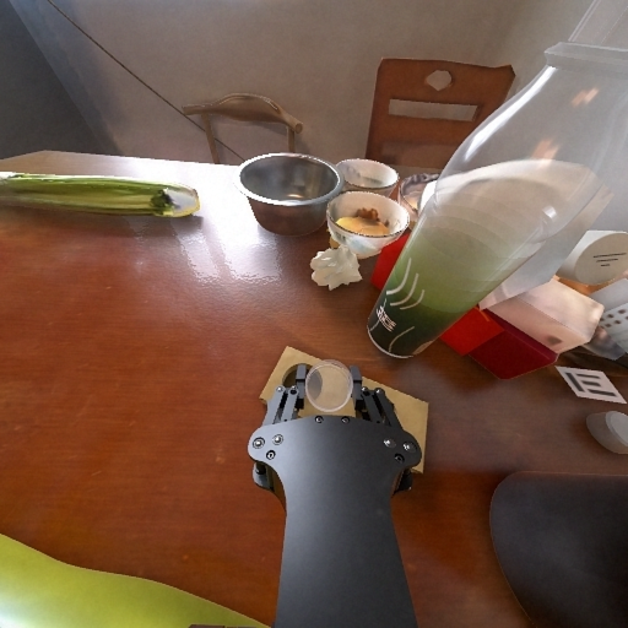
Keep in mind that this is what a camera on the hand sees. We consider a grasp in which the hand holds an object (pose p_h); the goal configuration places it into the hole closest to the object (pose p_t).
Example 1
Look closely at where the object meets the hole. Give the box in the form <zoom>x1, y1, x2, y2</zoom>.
<zoom>240, 320, 410, 490</zoom>
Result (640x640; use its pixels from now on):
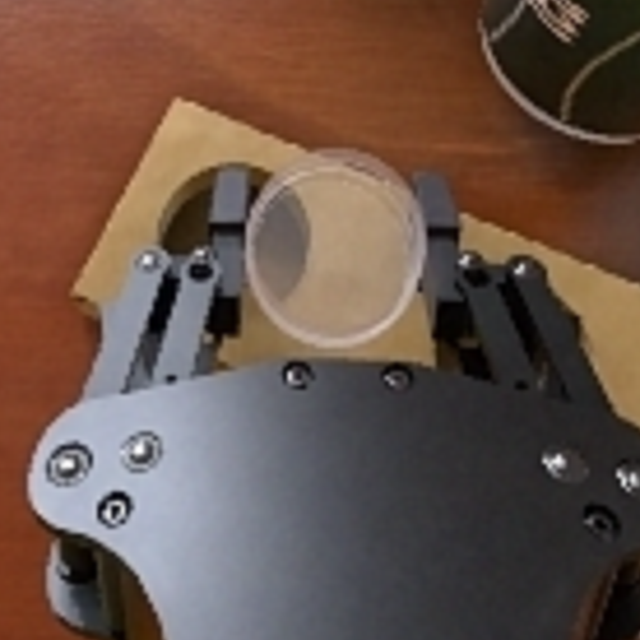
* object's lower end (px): (329, 258)

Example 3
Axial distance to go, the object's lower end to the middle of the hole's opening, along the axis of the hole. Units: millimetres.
Hard to tell from this far: about 5 to 27 mm. A closer look would settle it.

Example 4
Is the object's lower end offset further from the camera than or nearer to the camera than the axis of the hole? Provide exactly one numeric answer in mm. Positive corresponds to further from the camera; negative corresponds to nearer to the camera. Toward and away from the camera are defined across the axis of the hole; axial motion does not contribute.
-5

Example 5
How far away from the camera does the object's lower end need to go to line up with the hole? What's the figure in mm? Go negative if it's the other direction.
5
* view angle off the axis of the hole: 16°

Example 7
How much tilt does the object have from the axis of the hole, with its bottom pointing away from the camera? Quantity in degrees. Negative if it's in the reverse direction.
4
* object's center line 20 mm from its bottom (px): (336, 238)
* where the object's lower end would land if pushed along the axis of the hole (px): (320, 279)
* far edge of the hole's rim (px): (252, 165)
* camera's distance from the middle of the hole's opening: 20.6 cm
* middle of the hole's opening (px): (234, 237)

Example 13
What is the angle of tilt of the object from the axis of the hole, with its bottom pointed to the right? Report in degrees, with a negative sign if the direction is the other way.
2
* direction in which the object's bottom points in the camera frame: [-0.01, 0.51, 0.86]

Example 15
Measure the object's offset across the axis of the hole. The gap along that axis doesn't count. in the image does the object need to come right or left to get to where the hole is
left
